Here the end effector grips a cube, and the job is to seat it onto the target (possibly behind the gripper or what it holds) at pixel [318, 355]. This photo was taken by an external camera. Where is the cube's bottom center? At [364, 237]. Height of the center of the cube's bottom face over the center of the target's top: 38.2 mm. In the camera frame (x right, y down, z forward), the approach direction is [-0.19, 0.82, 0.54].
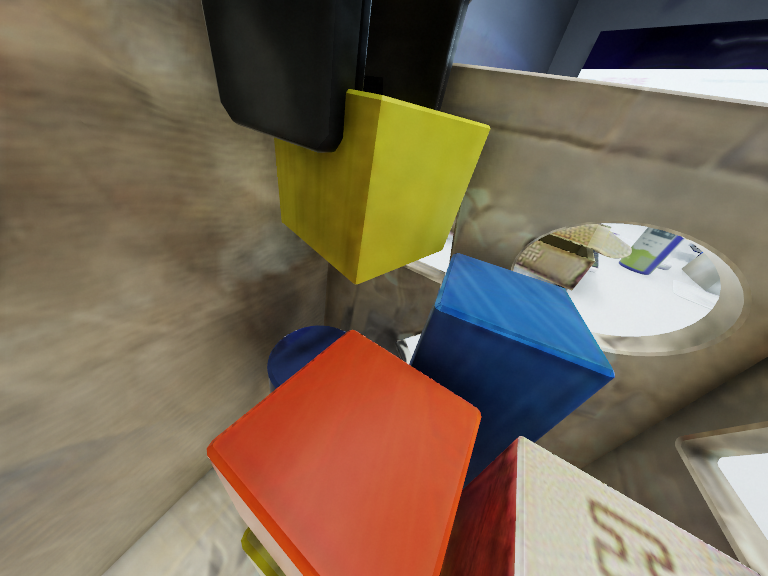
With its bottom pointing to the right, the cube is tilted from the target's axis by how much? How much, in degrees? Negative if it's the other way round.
1
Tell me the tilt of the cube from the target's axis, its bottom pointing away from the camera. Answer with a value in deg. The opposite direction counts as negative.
4
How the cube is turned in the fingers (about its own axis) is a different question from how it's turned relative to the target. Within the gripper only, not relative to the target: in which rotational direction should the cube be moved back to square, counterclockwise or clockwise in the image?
Counterclockwise
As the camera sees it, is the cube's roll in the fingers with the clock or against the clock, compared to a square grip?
with the clock
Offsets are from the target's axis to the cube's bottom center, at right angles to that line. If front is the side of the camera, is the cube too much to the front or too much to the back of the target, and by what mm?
Too much to the back, 6.5 mm.
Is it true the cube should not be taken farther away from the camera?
Yes
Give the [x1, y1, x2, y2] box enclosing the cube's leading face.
[280, 209, 443, 287]
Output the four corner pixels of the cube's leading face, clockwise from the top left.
[280, 222], [370, 209], [443, 251], [355, 287]
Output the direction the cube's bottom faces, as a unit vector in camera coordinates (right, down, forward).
[-0.18, 0.78, 0.60]
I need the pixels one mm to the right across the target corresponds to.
3.3
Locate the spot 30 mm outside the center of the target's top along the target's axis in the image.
[323, 274]
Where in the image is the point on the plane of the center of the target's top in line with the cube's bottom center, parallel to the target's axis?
[348, 342]
